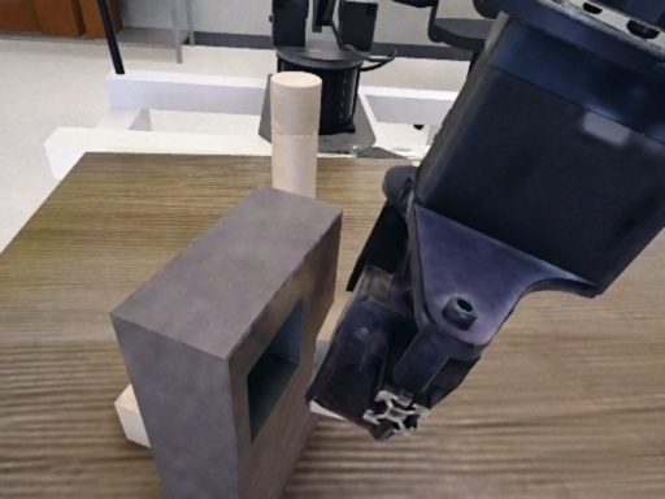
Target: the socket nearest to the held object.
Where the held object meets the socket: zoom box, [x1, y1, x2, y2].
[150, 189, 460, 499]
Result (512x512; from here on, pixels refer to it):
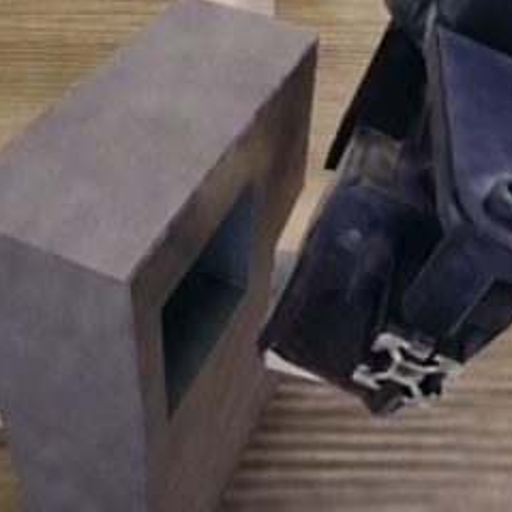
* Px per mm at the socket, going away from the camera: 1.6
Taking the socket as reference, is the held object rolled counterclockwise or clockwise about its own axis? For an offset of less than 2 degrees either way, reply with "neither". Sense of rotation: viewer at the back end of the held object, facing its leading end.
Clockwise
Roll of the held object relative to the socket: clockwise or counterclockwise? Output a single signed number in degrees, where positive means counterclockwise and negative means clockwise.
-11
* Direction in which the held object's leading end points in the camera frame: [-0.97, -0.18, 0.18]
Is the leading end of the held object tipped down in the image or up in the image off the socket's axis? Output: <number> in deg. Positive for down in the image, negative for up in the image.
7
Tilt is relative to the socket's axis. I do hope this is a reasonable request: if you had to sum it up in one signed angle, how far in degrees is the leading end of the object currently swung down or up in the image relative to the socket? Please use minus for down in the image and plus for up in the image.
-7°
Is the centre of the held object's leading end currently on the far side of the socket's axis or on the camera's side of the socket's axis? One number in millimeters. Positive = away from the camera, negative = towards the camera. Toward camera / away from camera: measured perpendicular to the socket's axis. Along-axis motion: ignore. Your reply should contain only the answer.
13
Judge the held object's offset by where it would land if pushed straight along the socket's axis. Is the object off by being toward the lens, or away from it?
Away from the lens, 13 mm.
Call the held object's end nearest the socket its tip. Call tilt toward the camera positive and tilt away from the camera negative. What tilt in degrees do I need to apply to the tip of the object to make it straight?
-3°
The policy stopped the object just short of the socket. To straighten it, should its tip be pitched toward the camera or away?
Its tip should be pitched away from the camera.
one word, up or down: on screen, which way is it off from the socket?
up
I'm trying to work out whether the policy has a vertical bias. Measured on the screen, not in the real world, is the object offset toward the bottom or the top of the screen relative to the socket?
Top
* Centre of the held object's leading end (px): (290, 261)
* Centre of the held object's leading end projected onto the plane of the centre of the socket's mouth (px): (250, 246)
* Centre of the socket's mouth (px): (211, 297)
